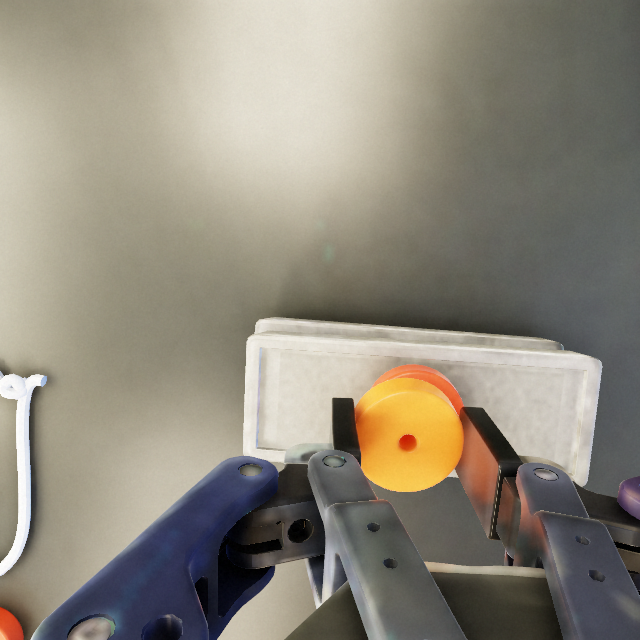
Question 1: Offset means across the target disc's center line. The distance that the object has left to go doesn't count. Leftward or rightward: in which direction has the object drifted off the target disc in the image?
Leftward

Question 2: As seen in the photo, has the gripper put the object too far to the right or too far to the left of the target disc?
It has put it too far to the left.

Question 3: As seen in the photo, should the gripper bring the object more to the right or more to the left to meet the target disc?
It should bring it more to the right.

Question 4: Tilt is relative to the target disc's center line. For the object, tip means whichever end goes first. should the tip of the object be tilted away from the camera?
yes

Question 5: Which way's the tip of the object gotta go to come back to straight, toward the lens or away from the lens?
Away

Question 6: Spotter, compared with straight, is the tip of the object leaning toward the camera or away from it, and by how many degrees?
Toward the camera, 8.2°

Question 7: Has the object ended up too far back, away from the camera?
No
